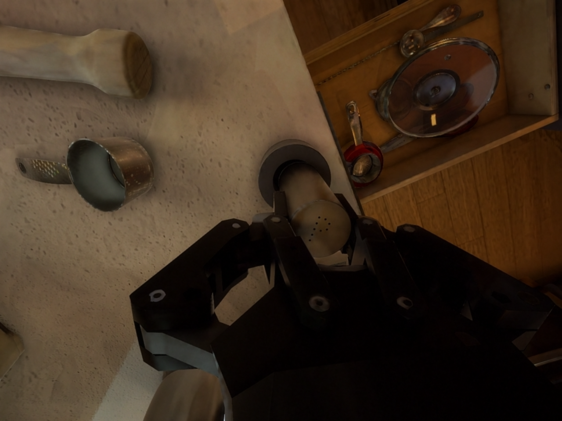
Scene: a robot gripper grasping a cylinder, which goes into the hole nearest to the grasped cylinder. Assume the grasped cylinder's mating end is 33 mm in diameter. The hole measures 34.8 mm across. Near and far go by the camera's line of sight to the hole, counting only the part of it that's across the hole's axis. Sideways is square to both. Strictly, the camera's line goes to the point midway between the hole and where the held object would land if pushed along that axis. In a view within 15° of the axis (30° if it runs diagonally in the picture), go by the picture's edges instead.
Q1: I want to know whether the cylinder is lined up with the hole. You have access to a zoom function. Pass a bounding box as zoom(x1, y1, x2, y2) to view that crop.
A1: zoom(250, 140, 350, 240)
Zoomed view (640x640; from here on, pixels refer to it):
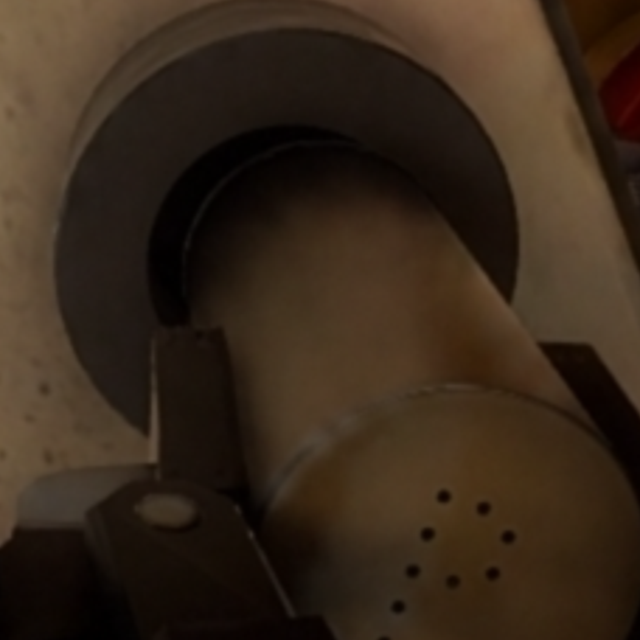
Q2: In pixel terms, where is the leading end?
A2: (317, 274)
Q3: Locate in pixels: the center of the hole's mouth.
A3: (288, 266)
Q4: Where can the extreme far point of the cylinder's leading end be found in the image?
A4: (359, 393)
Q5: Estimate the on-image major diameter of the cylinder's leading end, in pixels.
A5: 272
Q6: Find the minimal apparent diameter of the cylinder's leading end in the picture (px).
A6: 259
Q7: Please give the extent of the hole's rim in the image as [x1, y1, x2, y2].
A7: [146, 125, 428, 399]
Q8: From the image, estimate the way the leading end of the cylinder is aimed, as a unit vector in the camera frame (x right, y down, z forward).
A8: [-0.06, -0.39, 0.92]
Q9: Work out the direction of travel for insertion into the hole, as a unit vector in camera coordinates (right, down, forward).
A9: [-0.05, -0.39, 0.92]
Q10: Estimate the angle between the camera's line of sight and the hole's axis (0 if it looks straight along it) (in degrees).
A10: 18
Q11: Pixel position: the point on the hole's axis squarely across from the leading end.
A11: (290, 272)
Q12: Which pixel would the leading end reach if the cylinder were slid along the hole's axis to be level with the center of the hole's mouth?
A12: (315, 268)
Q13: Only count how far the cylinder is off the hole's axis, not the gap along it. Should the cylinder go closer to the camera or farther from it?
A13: Closer
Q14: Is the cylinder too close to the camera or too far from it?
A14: Too far
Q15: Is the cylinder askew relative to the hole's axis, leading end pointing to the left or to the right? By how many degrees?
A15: 1 deg left
